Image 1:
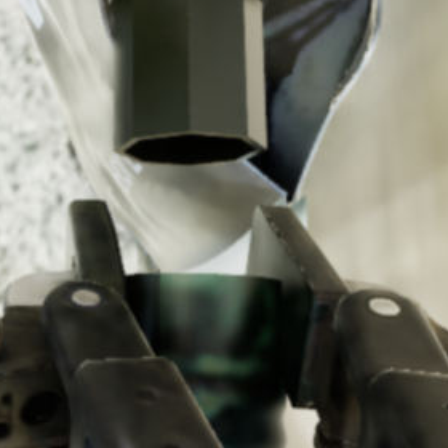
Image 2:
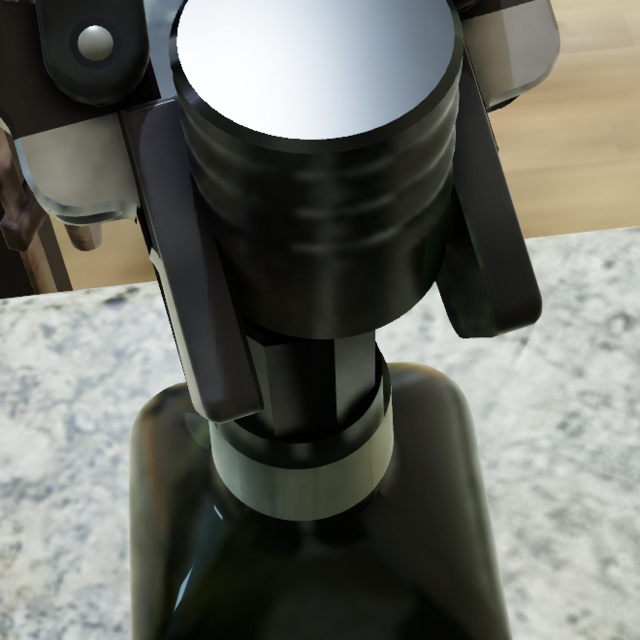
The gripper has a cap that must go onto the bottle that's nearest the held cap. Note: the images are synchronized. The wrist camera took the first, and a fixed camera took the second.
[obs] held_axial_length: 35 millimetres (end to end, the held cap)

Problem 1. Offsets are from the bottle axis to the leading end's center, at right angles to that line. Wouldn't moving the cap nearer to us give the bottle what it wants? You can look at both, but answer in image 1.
Yes

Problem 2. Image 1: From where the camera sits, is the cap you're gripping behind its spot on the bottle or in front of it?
Behind
